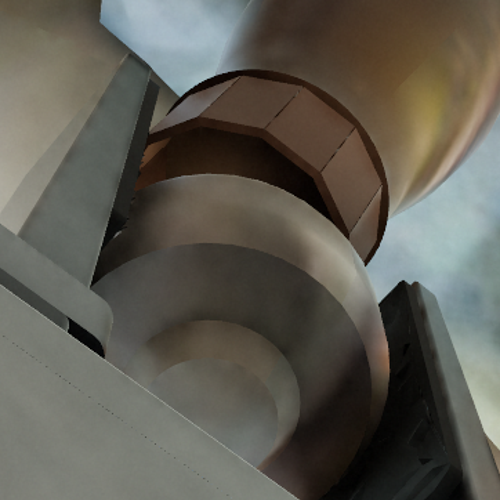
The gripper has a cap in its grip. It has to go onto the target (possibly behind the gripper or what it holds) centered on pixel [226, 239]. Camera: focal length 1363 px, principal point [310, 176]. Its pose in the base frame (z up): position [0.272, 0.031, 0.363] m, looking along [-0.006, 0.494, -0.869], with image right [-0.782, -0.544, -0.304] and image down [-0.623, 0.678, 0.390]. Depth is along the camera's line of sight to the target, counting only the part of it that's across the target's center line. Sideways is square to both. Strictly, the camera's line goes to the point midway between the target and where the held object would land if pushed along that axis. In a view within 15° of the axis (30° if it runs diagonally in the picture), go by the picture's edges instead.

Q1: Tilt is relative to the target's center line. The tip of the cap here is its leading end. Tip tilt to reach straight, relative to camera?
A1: 17.0° toward the camera.

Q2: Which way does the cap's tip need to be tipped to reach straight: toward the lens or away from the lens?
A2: Toward the lens, by 17.0°.

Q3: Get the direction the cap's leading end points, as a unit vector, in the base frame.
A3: [0.23, 0.29, -0.93]

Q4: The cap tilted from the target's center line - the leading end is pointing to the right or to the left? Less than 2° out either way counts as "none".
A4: left

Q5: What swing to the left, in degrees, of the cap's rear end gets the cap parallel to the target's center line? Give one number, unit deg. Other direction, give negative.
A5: +13.0

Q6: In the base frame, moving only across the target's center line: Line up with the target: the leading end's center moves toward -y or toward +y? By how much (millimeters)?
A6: +y, 2 mm

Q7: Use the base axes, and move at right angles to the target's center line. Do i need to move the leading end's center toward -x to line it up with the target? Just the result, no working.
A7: no

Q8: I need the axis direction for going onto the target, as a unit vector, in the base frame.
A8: [0.00, 0.00, -1.00]

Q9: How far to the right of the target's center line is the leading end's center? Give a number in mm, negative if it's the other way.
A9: +6
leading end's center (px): [212, 324]
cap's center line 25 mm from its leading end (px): [207, 417]
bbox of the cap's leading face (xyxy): [50, 172, 371, 465]
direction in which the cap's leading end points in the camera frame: [-0.05, -0.31, 0.95]

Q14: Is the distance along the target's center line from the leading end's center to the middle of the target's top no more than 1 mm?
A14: no
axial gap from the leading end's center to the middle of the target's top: 20 mm
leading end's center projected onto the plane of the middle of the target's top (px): [264, 254]
